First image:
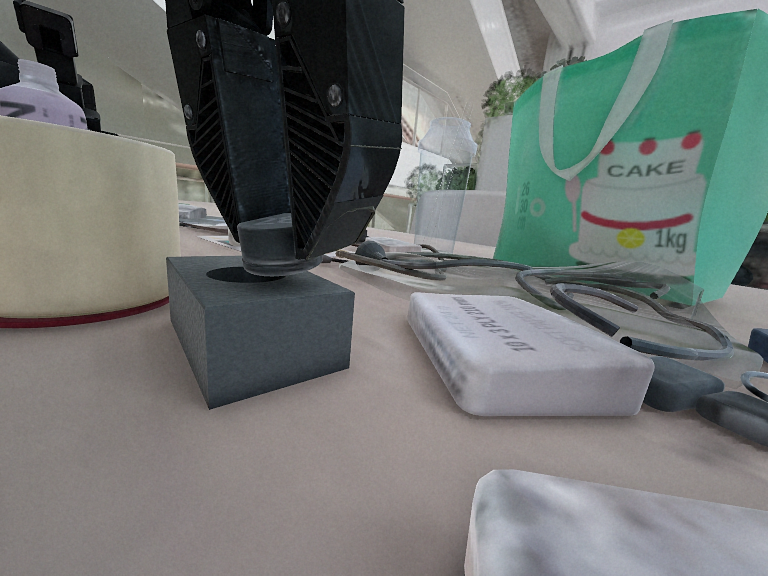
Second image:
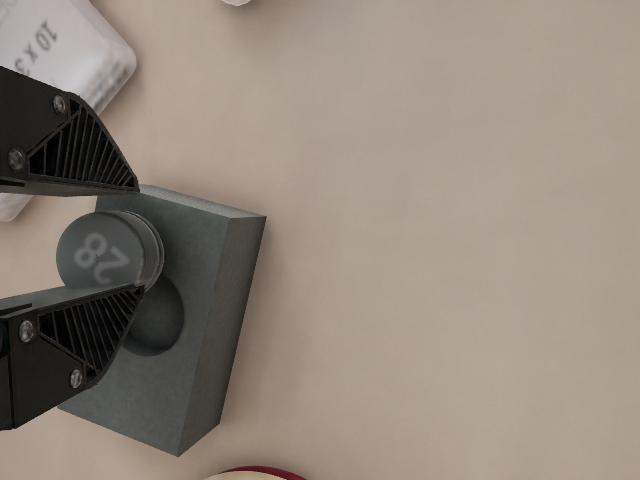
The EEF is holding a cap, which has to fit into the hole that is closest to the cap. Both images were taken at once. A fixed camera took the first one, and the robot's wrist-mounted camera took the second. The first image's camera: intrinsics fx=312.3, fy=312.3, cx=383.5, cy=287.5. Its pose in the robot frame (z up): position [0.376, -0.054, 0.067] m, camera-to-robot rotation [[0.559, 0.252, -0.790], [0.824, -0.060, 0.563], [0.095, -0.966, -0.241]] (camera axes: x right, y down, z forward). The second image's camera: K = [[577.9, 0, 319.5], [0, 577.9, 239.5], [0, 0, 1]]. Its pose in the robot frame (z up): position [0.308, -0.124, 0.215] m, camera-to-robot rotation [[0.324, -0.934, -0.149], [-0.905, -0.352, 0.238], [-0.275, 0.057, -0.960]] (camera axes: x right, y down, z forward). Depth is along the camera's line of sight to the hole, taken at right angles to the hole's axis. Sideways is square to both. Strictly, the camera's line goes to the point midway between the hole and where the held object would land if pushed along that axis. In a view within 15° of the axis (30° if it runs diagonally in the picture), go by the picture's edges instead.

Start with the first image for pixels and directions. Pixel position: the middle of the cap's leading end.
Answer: [284, 262]
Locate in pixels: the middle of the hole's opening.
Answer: [248, 273]
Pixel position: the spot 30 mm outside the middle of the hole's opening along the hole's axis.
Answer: [247, 203]
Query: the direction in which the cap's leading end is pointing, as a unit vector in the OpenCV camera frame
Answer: [0.01, 0.91, 0.42]
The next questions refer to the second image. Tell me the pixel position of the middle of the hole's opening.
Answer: [144, 312]
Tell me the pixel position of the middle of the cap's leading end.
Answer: [121, 255]
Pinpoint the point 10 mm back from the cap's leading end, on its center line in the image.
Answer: [108, 256]
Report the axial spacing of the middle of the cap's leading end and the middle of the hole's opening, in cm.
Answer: 0.85 cm
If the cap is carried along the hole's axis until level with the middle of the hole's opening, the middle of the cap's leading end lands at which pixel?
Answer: [135, 253]
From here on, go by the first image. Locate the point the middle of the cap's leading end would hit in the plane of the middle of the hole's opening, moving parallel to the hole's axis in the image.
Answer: [284, 282]
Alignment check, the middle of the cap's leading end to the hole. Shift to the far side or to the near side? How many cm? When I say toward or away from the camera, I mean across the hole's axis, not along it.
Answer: Far side, 1.60 cm
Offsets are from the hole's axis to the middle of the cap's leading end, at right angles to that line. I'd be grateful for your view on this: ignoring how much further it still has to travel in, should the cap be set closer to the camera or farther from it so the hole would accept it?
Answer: farther
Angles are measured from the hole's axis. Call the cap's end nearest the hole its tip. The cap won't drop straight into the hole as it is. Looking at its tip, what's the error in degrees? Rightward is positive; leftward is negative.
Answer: +9°
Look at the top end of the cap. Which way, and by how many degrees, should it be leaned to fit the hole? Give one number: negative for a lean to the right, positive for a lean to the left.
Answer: -9°
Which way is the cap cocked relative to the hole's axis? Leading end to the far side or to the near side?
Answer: Far side
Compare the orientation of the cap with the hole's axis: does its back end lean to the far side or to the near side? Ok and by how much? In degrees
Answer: Near side, 8°
